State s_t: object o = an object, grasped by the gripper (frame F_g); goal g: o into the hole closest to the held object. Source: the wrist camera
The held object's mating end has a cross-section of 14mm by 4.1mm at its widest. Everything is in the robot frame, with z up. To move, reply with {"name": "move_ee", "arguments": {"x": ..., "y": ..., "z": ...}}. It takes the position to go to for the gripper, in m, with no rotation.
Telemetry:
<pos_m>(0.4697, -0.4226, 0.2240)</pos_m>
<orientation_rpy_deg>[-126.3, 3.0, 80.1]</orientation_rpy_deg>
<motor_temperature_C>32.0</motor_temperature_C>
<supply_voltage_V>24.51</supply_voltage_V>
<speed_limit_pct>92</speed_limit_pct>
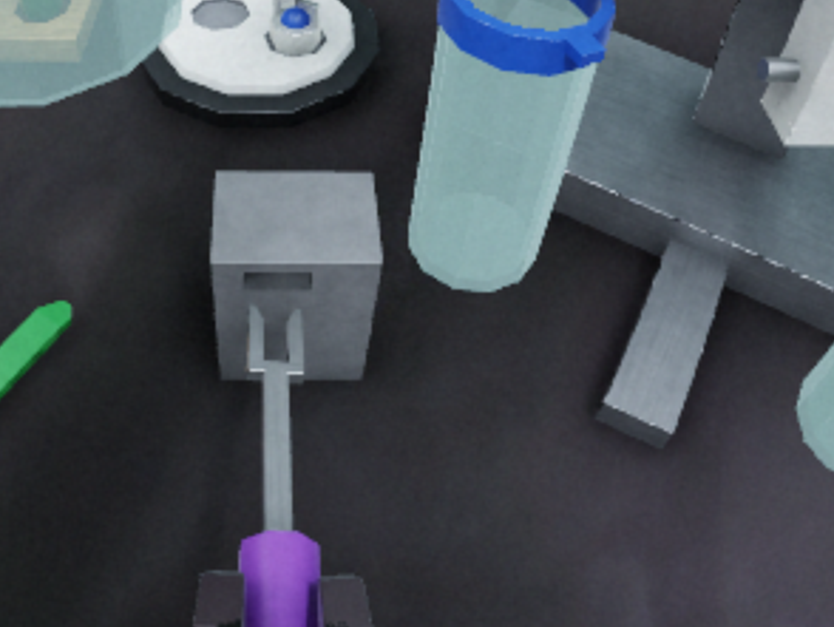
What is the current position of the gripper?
(0.4697, -0.4226, 0.2240)
